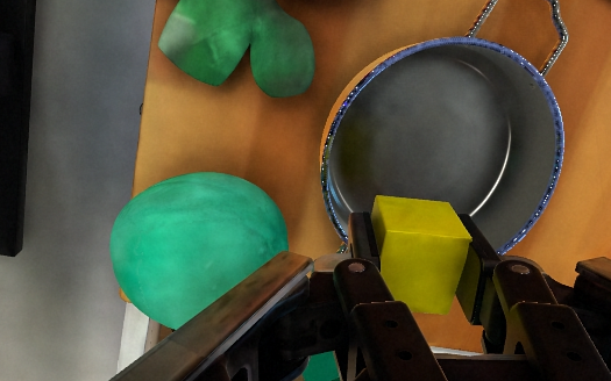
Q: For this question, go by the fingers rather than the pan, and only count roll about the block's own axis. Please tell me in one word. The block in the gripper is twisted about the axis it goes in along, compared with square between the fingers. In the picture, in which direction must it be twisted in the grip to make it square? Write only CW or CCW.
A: CCW

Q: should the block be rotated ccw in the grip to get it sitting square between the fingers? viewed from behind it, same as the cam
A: yes

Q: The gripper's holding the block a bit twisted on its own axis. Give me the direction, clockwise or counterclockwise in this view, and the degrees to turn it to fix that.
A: Counterclockwise, 8°

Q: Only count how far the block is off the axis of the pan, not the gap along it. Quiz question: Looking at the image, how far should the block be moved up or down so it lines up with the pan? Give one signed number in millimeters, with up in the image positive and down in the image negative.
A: +17.8 mm

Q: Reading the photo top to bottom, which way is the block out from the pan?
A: Toward the bottom

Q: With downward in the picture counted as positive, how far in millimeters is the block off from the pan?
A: +17.8 mm

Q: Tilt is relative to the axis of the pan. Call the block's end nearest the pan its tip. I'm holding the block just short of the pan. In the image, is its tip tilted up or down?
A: Up

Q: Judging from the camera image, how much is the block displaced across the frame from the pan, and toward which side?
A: 21.2 mm toward the left

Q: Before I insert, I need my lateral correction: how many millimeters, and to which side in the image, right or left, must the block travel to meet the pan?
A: 21.2 mm, right

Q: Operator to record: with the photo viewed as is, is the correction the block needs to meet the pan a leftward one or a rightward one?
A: Rightward

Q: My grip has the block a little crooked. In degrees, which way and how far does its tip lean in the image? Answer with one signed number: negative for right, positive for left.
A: -4°

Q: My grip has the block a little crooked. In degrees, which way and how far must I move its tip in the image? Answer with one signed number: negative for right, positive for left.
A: 4°
